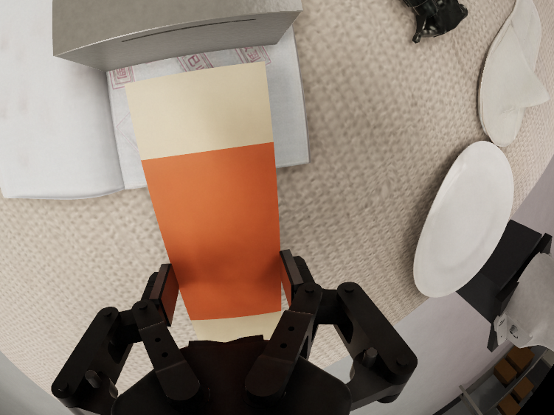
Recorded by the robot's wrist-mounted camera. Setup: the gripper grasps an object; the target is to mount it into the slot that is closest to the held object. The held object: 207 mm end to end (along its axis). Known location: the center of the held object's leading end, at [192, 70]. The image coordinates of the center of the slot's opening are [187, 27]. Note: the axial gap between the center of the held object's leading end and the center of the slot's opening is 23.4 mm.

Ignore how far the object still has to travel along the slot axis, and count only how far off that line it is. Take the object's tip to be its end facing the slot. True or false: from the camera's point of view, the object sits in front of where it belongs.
True
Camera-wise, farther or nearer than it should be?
Nearer
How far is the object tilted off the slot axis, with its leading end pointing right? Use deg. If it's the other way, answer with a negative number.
-1.3
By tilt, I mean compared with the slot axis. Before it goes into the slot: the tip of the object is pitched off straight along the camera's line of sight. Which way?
Toward the lens
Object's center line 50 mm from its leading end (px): [208, 170]
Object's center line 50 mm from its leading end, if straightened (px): [207, 175]
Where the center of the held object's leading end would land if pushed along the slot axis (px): [186, 24]
